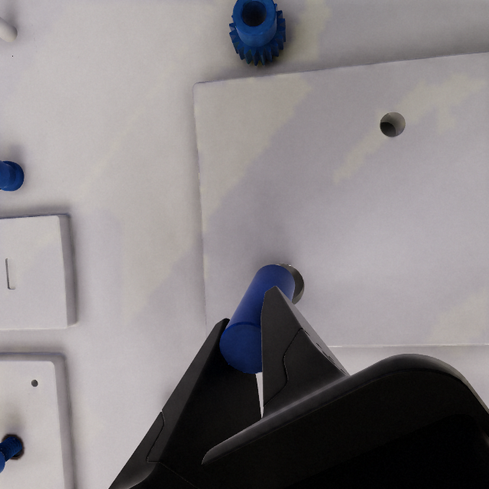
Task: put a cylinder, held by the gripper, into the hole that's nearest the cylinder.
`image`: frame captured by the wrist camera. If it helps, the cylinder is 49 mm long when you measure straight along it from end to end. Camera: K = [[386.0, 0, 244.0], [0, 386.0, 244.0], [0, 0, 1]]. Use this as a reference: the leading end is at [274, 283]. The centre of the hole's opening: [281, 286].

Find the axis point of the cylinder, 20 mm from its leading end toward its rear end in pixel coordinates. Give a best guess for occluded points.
[265, 304]
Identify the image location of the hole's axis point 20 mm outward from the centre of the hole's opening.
[279, 295]
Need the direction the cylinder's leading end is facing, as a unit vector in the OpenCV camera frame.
[0.22, -0.26, 0.94]
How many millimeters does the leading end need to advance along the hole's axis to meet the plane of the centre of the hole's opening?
Can't tell exactly from nearly end-on: about 0 to 10 mm. A look from the side would help.
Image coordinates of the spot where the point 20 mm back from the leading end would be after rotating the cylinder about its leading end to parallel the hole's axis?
[270, 292]
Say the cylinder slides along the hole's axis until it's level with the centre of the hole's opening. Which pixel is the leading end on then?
[274, 282]
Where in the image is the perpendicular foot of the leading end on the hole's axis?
[281, 287]
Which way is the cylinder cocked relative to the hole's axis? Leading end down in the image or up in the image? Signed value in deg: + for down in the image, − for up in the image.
-12
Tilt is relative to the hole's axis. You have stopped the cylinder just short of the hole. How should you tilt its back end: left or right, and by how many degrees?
Right, 4°
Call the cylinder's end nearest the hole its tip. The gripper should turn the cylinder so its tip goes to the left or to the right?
So the tip goes to the left.
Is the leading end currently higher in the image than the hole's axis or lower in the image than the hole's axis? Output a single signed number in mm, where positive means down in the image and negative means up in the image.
-1.5
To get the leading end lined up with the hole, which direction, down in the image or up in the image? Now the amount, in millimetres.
1.5 mm down
